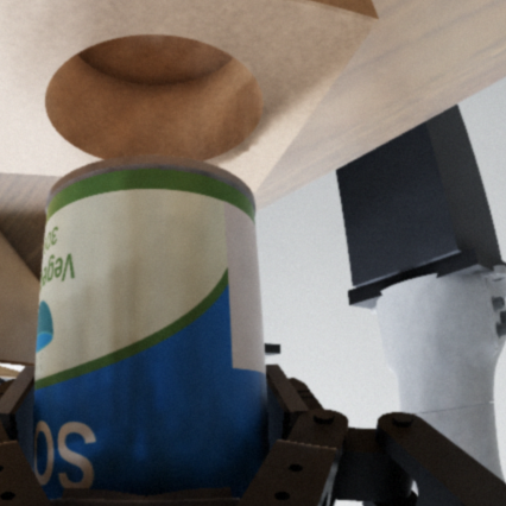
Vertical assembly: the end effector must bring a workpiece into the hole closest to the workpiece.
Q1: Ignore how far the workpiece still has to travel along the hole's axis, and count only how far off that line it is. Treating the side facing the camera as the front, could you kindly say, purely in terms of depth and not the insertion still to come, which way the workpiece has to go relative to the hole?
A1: Toward the front

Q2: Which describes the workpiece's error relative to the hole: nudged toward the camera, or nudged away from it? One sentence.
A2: It's nudged away from the camera.
